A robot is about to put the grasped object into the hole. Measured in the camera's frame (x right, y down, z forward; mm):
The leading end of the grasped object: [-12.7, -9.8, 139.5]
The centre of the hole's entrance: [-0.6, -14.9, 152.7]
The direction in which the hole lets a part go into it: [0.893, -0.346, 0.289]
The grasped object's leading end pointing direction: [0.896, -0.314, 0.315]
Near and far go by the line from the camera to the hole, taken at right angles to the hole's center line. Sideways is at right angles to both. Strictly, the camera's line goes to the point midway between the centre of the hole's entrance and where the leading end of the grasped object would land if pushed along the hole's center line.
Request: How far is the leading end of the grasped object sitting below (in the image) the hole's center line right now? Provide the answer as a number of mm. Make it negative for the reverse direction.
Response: -0.5
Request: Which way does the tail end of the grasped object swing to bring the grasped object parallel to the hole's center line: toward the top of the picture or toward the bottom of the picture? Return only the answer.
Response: Down
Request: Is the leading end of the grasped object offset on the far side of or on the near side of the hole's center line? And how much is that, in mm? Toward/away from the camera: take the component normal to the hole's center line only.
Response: 8.9 mm to the near side
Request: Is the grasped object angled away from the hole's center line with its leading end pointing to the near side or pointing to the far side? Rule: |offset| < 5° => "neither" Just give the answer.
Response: neither
